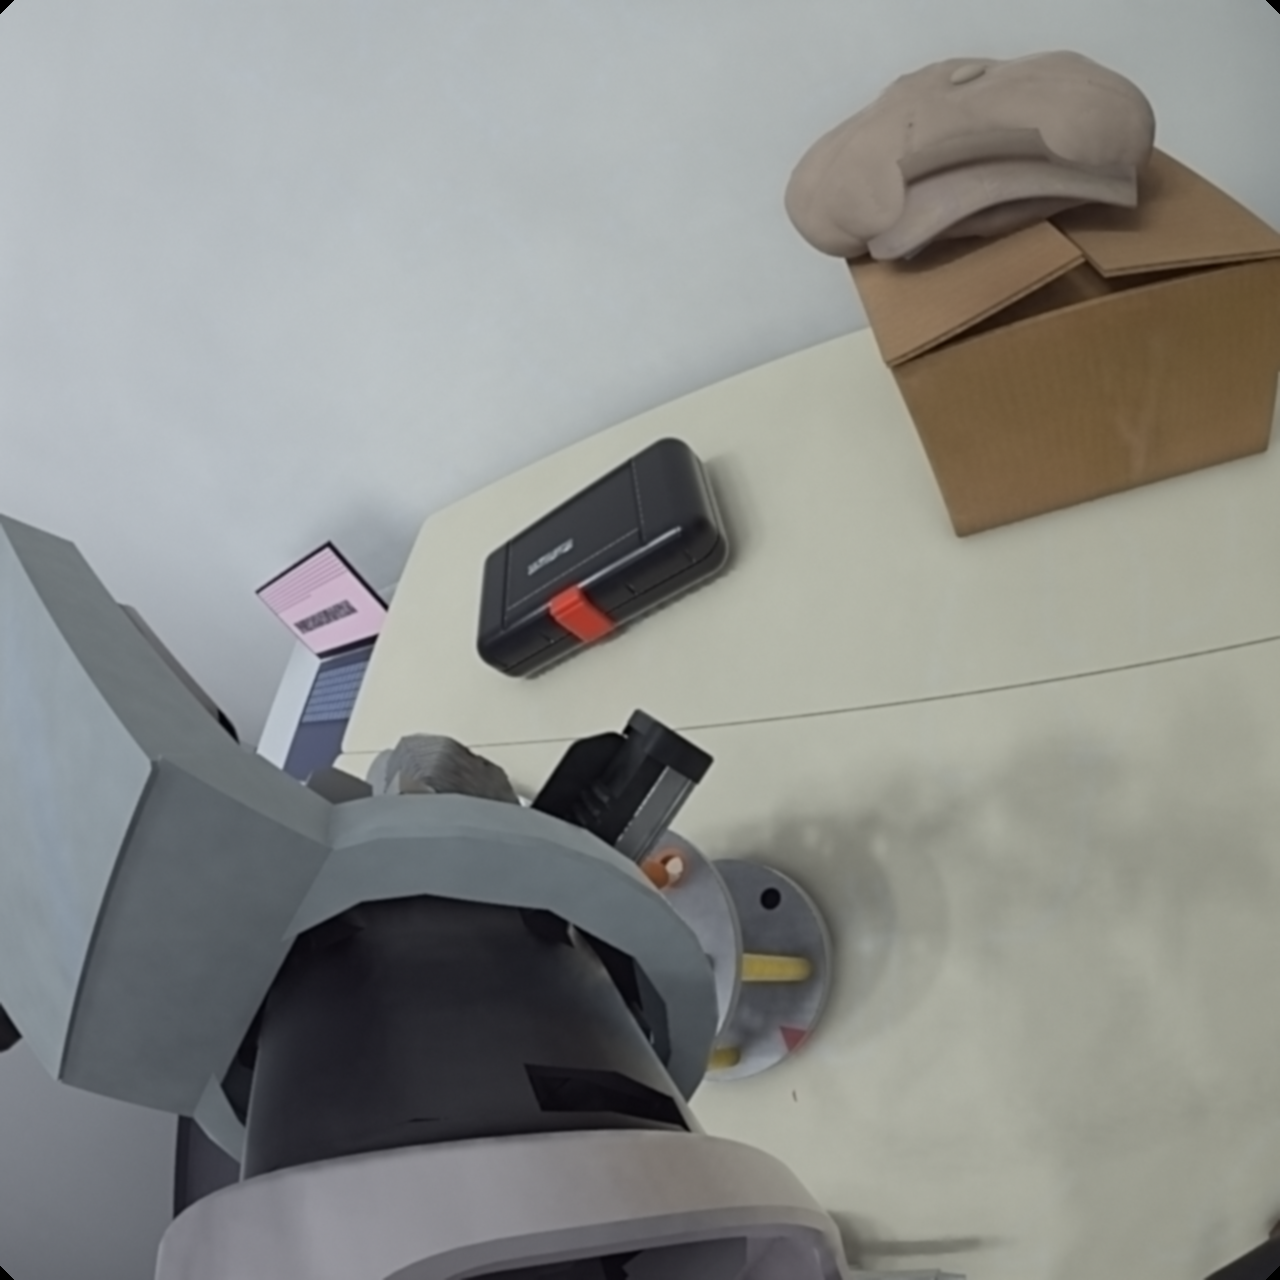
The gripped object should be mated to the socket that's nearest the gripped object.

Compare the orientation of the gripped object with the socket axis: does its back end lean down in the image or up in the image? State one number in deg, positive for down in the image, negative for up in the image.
0

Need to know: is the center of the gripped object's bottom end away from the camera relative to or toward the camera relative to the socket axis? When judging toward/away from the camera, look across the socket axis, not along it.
Toward

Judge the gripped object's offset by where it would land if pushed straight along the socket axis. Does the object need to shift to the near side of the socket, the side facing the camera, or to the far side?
far

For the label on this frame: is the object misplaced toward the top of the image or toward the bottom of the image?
Bottom

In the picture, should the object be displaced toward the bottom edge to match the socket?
No

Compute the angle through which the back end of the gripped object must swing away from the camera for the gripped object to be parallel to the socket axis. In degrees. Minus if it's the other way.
1

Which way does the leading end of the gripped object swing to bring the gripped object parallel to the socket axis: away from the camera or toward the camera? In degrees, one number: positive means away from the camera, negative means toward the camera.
-1

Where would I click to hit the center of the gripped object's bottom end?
(660, 878)

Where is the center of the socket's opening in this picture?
(669, 868)

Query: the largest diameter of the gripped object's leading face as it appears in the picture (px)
23 px

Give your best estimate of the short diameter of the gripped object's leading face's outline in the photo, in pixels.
19 px

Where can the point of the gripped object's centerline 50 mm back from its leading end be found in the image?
(583, 853)

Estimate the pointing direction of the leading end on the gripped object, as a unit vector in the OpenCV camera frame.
[0.57, 0.46, 0.68]

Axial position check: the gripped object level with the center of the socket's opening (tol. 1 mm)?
No

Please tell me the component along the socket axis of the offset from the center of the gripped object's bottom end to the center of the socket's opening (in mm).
6.2 mm

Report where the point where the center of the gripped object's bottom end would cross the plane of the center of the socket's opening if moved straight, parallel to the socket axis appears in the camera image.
(669, 880)

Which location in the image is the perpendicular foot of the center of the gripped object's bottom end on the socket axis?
(661, 866)

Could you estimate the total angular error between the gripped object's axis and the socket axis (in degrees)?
1°
